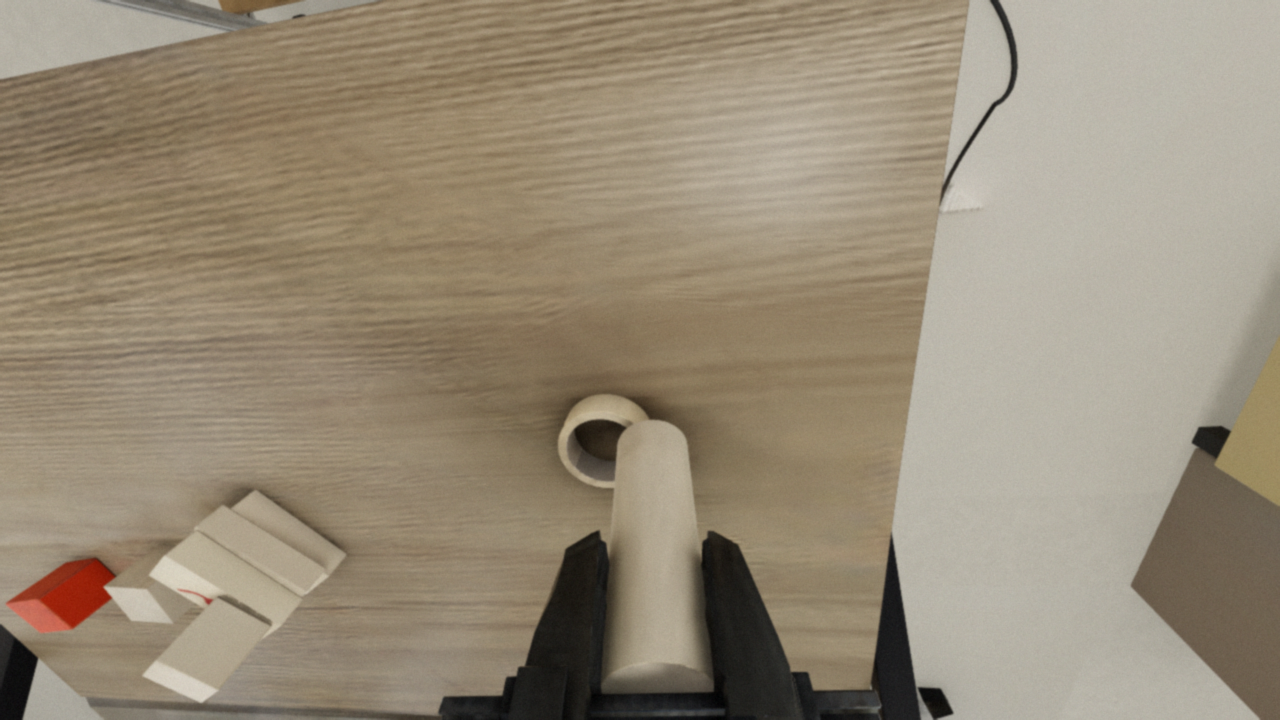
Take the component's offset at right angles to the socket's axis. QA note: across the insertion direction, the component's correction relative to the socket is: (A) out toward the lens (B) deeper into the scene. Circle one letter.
B
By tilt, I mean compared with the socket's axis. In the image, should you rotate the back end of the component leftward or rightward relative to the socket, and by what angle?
Leftward, 6°
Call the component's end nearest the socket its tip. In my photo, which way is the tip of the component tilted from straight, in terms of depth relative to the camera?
Toward the camera
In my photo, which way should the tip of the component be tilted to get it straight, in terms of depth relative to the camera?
Away from the camera
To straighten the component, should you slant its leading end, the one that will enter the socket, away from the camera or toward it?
away
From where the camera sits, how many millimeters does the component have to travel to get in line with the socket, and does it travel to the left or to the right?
20 mm, to the left
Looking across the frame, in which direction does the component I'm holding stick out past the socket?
To the right.
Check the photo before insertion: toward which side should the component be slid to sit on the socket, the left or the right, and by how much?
The left, 20 mm
